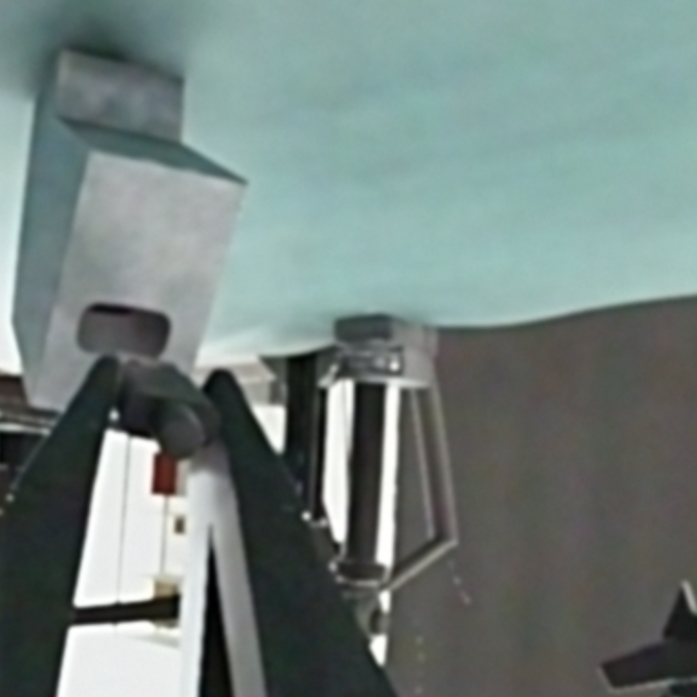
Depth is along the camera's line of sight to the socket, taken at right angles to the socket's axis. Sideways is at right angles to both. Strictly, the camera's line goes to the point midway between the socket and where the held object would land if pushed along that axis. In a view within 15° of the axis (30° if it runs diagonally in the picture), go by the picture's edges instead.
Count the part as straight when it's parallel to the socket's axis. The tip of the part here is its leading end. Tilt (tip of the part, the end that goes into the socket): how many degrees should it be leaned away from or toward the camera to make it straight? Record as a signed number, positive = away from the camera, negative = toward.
-13°
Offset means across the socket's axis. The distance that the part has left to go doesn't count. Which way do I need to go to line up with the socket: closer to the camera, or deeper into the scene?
Closer to the camera.
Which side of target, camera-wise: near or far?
Far.
